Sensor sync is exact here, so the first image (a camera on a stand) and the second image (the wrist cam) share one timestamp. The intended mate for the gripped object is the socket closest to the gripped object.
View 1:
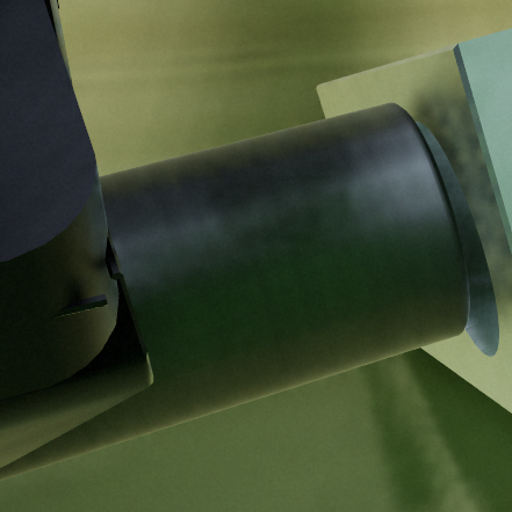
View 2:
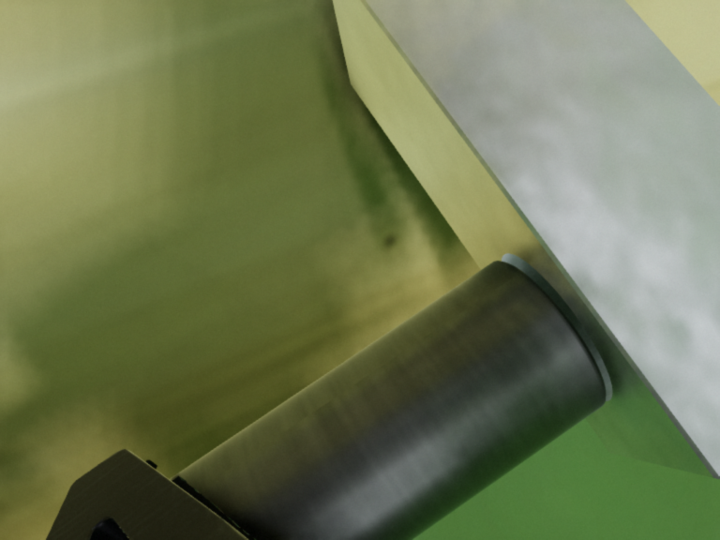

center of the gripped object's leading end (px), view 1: (426, 219)
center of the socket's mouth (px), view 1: (451, 240)
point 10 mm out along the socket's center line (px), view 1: (381, 263)
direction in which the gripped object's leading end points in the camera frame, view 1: [0.91, -0.30, 0.29]
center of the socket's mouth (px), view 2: (552, 326)
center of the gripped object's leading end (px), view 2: (545, 331)
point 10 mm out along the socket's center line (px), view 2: (508, 354)
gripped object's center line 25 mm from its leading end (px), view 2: (434, 407)
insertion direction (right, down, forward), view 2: [0.85, -0.53, 0.04]
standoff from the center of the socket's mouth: 2.5 mm
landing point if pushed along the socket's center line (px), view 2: (557, 324)
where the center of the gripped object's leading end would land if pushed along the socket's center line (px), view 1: (444, 214)

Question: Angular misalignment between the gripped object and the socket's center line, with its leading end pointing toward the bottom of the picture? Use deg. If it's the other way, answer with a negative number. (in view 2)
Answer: -2

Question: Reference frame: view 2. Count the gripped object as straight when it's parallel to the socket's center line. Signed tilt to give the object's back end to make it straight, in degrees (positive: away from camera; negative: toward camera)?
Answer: +2°

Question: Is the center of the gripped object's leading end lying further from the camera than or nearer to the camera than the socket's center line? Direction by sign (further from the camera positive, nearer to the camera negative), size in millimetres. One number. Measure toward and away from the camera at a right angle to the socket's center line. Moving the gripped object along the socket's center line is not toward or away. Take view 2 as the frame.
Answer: -3.8
